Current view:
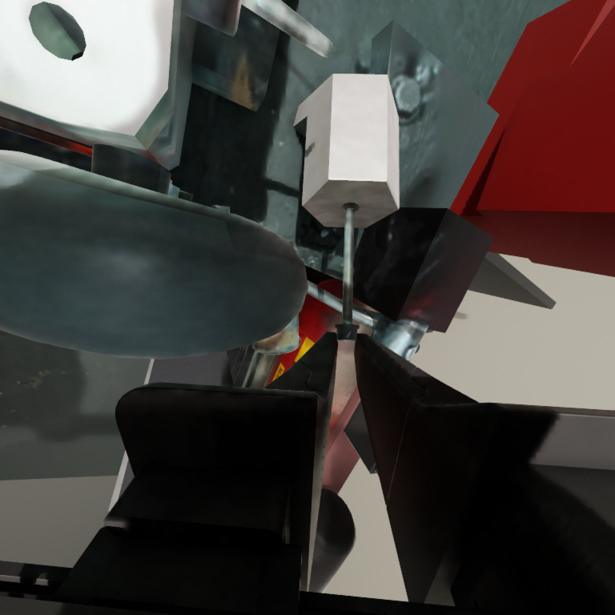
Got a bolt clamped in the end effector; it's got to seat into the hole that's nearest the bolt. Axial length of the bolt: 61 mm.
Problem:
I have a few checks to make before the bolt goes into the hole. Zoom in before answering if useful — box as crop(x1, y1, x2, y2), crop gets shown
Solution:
crop(310, 180, 410, 280)
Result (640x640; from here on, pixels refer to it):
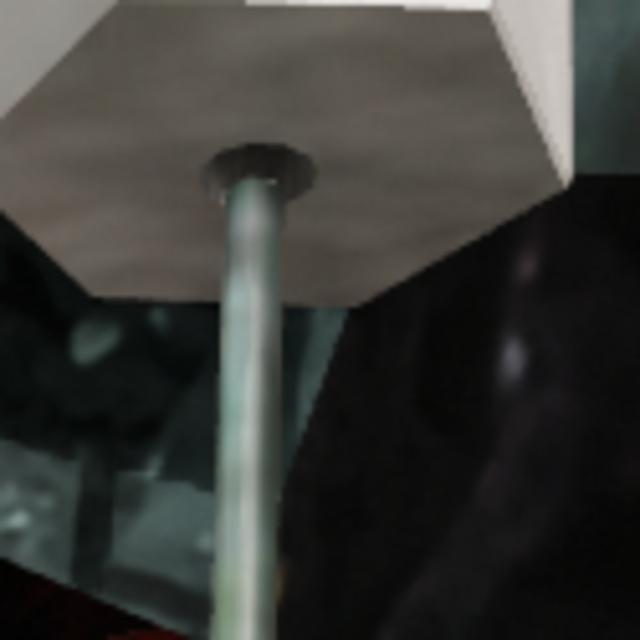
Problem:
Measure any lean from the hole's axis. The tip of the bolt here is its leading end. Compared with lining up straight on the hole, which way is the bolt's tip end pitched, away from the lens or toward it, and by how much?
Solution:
Away from the lens, 2.4°
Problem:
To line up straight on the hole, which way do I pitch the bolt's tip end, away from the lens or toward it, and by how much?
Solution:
Toward the lens, 2.4°
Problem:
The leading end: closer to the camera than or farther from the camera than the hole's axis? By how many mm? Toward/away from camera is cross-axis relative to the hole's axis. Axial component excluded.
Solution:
0 mm
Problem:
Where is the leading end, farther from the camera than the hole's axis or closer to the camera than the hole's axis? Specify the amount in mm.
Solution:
0 mm
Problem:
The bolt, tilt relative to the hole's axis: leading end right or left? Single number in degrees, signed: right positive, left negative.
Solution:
-0.3
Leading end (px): [254, 190]
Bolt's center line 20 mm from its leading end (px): [248, 446]
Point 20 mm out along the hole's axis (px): [250, 436]
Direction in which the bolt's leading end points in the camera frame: [0.05, -0.98, 0.19]
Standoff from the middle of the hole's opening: 1 mm
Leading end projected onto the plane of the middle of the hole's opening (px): [254, 175]
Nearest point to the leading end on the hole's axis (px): [257, 192]
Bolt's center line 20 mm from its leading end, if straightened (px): [246, 450]
